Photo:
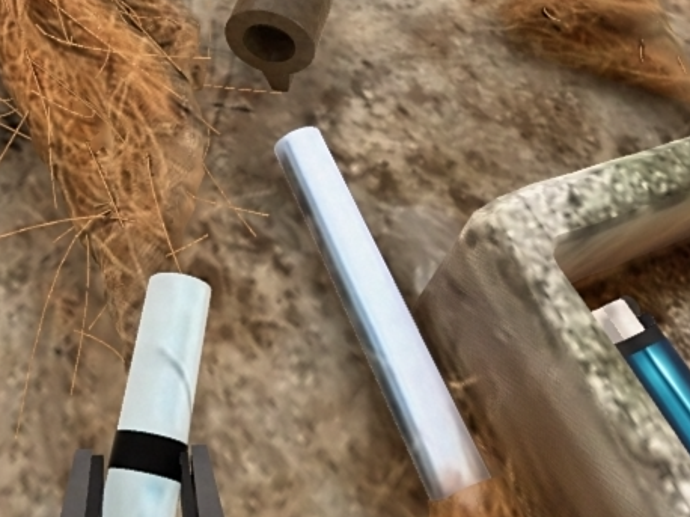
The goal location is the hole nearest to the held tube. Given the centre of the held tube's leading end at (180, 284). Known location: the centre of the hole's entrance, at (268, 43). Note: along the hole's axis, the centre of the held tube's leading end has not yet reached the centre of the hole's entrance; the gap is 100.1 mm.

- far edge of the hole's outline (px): (262, 59)
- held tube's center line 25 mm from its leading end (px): (164, 371)
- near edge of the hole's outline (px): (275, 26)
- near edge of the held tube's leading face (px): (184, 274)
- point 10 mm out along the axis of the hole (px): (261, 62)
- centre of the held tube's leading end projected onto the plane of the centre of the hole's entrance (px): (273, 45)
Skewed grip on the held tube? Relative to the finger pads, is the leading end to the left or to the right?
right
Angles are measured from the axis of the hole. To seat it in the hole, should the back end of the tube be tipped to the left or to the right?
left
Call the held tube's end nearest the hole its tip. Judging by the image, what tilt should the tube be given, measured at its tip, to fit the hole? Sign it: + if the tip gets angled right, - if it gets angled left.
11°
